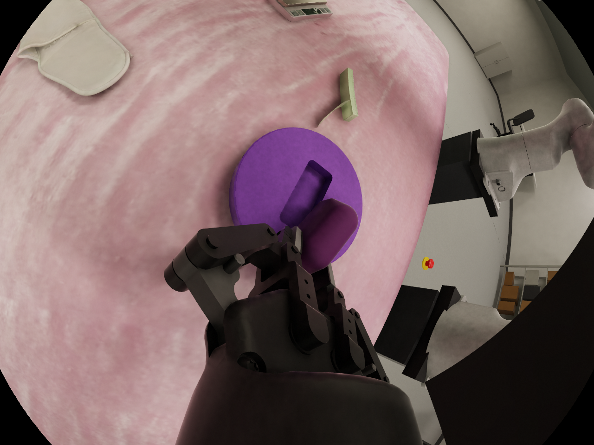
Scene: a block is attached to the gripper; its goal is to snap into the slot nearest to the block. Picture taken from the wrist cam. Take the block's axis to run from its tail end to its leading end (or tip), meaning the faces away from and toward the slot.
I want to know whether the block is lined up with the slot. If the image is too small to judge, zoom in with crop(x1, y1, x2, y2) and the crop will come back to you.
crop(130, 130, 410, 410)
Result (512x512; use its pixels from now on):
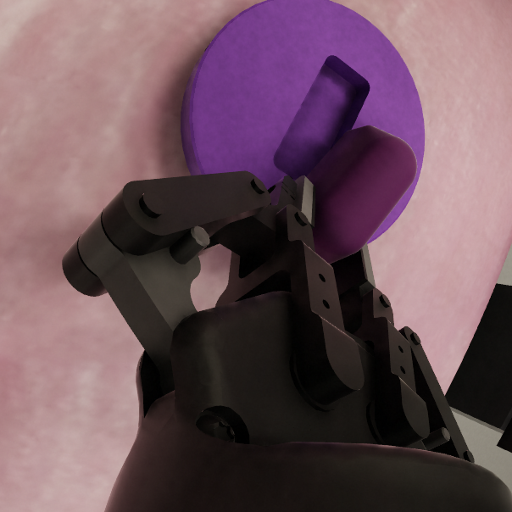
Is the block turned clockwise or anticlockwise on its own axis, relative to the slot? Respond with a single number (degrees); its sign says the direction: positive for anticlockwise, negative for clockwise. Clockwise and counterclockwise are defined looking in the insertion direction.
-14.4
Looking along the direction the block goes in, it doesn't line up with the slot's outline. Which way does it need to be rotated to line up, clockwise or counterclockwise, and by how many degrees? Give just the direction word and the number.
counterclockwise 14.4
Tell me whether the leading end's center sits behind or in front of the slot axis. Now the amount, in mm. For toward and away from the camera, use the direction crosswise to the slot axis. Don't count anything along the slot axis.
7.0 mm in front
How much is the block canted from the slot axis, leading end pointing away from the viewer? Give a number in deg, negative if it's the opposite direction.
3.1
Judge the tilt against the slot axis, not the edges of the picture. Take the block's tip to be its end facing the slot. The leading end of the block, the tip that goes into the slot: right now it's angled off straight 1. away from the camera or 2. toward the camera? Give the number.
1
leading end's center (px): (328, 194)
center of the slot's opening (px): (325, 120)
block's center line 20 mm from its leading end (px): (350, 194)
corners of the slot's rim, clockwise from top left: (330, 51), (372, 84), (320, 195), (269, 163)
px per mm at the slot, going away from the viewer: 1.8
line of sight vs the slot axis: 31.6°
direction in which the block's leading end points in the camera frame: [-0.41, 0.05, 0.91]
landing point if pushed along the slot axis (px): (326, 194)
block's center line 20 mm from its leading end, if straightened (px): (352, 193)
